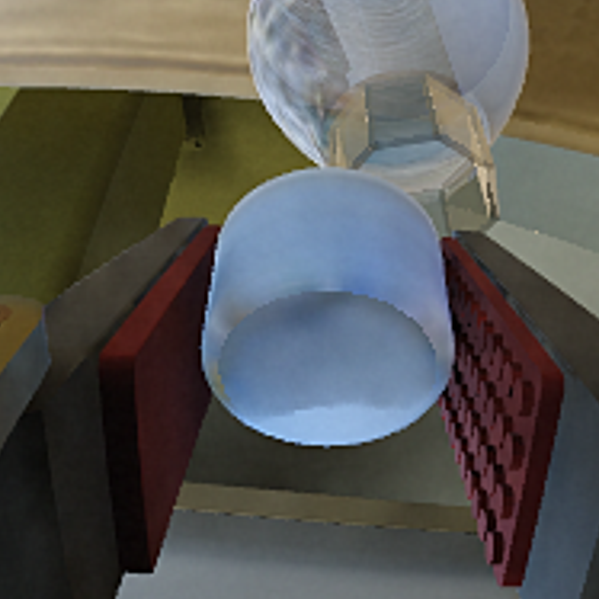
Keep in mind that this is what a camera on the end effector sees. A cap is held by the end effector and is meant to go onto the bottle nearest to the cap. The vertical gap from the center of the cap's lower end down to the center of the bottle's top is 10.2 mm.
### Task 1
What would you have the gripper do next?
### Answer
Tilt the cap's rear end 3° away from the camera, pivoting on its leading end. Move the cap 13.5 mm right and 1.0 mm toward the camera. Then guide it straight on.
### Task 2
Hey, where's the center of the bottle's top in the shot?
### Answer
(417, 205)
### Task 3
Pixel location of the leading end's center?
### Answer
(328, 260)
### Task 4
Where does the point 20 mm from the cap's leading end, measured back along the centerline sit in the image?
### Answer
(327, 359)
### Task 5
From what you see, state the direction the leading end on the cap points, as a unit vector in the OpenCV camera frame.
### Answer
[-0.01, -0.77, 0.64]
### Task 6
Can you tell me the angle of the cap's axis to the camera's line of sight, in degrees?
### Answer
37°
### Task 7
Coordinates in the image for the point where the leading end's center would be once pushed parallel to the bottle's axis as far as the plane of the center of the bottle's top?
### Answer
(328, 216)
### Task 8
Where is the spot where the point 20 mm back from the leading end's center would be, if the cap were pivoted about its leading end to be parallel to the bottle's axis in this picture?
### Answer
(328, 366)
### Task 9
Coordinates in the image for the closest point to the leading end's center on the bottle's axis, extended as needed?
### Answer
(423, 248)
